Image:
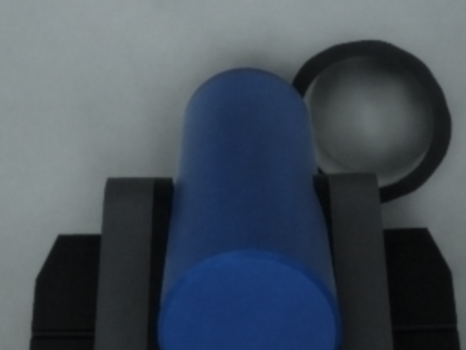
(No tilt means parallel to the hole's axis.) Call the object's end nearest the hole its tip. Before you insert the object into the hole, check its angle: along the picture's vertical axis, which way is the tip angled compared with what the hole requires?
Up
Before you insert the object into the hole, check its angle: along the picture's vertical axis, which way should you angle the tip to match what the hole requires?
Down
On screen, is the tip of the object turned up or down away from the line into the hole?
up
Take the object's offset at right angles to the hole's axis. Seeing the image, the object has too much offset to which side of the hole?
The left
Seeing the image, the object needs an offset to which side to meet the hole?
The right
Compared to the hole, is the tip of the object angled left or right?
Left.
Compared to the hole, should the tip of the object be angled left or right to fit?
Right.
